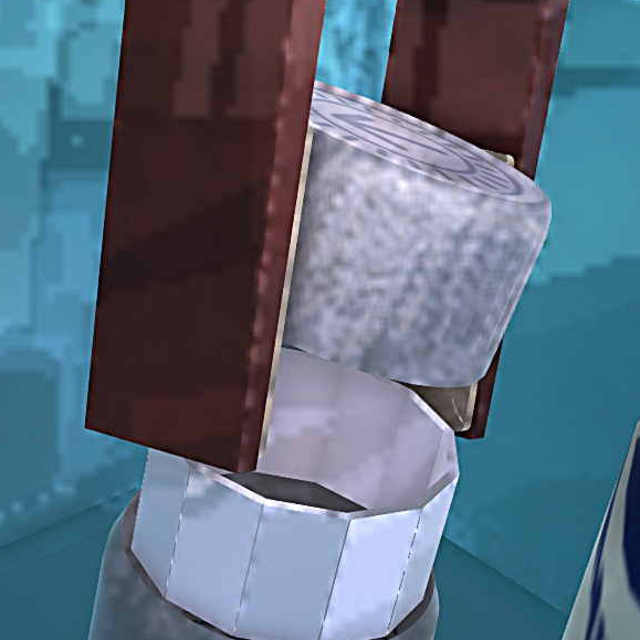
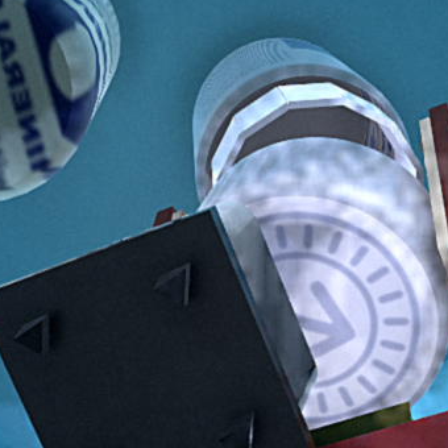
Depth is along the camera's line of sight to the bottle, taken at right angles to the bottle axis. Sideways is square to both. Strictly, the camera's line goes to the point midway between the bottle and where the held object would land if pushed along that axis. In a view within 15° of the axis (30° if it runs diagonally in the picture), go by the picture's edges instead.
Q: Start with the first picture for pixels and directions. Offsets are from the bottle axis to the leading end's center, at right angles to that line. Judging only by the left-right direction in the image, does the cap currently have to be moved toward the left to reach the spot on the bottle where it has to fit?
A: No

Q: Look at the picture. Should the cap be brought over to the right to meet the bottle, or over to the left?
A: right

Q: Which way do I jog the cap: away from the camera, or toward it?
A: toward

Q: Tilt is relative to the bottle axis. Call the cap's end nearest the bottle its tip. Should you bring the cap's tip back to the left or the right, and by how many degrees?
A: The right, 9°

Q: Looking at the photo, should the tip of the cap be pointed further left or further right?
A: It should be pointed further right.

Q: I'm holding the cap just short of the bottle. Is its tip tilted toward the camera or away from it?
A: Toward the camera.

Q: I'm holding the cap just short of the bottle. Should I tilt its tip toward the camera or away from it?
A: Away from the camera.
